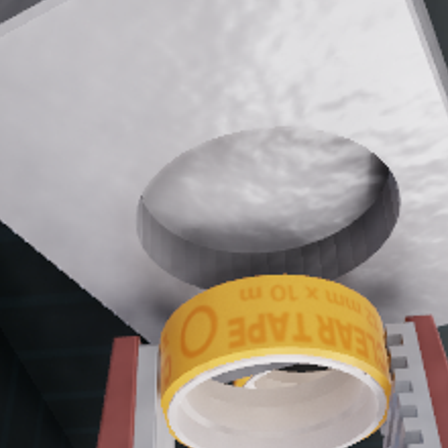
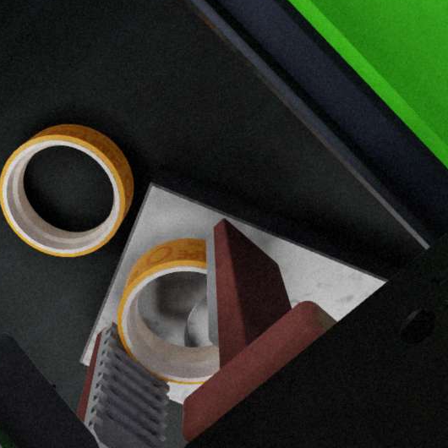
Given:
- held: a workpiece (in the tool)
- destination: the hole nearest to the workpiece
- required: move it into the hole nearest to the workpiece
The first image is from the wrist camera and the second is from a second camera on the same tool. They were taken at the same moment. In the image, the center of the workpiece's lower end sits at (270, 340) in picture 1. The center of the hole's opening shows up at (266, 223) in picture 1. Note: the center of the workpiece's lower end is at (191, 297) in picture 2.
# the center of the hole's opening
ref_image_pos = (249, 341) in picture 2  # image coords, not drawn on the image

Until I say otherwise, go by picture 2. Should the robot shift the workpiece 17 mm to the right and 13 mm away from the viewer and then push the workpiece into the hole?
Not yet. Swing the workpiece's back end 3° to the left and 2° toward the viewer, pivoting on its leading end. Then make that move, and slide it straight in.
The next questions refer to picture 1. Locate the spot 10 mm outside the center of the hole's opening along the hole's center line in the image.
(271, 284)
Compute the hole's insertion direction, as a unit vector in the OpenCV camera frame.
[-0.01, -0.88, 0.47]
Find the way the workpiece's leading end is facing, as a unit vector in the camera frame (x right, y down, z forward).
[0.00, -0.84, 0.54]
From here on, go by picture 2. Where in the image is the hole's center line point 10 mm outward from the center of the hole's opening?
(248, 361)
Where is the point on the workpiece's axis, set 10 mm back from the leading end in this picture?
(188, 318)
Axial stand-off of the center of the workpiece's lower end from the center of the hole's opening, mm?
6 mm
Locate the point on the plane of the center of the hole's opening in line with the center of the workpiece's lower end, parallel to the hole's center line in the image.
(194, 287)
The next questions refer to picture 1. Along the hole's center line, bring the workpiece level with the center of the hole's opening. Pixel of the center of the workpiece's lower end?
(267, 307)
